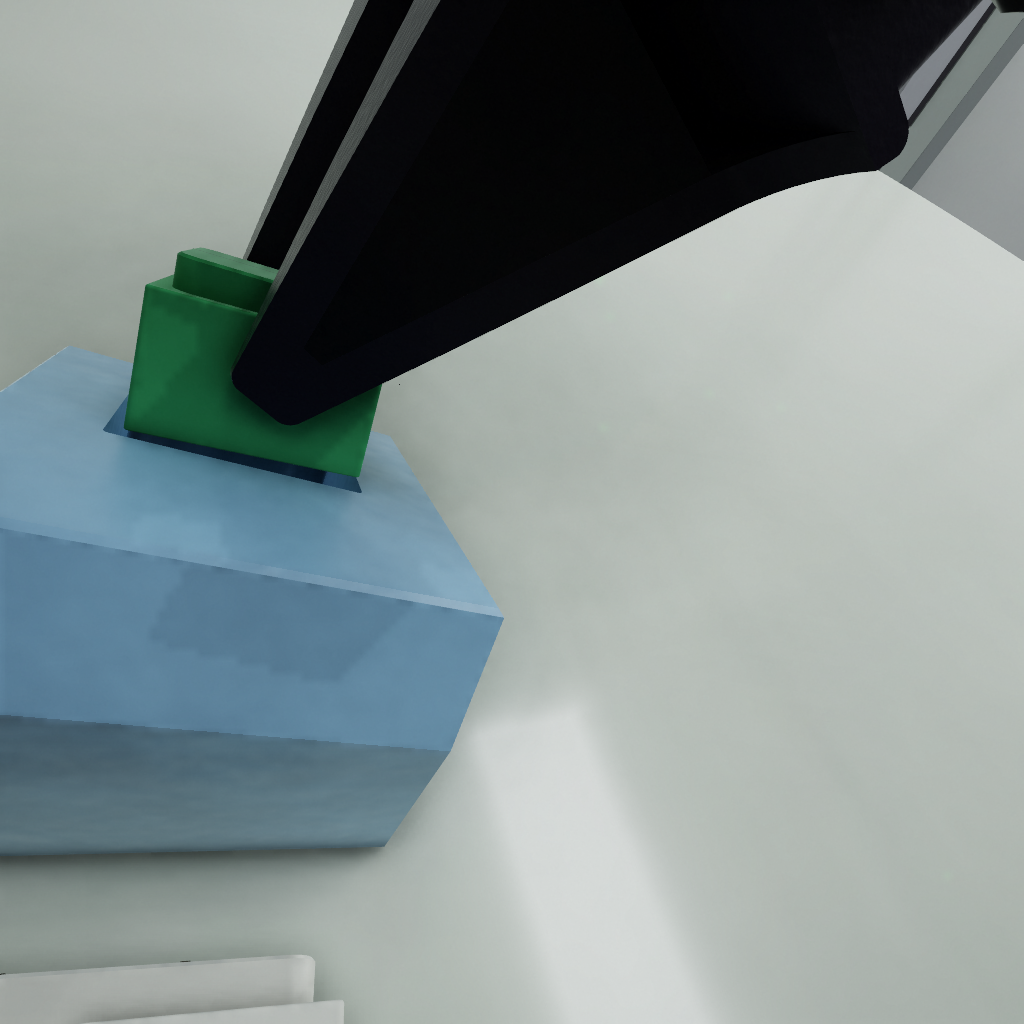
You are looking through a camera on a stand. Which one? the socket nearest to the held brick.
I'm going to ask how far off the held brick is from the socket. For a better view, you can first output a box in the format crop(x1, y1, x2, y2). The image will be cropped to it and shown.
crop(0, 220, 500, 720)
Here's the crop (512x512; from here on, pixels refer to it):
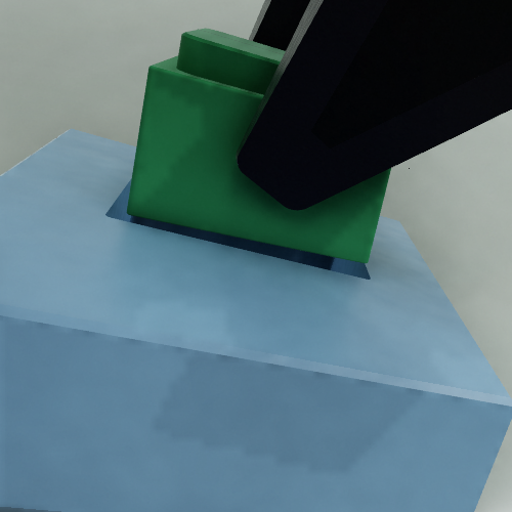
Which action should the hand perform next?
Tilt the held brick's rear end 3 degrees to the right, pivoting on its leading end. Roll it 3 degrees anticlockwise, as seen from its rear end. Move the held brick 1.3 mm to the left and 1.1 mm away from the viewer. Then slide it straight in.
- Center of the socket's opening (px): x=249, y=216
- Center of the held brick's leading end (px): x=260, y=211
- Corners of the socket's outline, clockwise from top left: x=143, y=161, x=346, y=217, x=371, y=280, x=104, y=216
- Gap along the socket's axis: 1.6 mm
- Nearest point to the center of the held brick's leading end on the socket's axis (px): x=252, y=207
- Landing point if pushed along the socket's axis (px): x=258, y=220
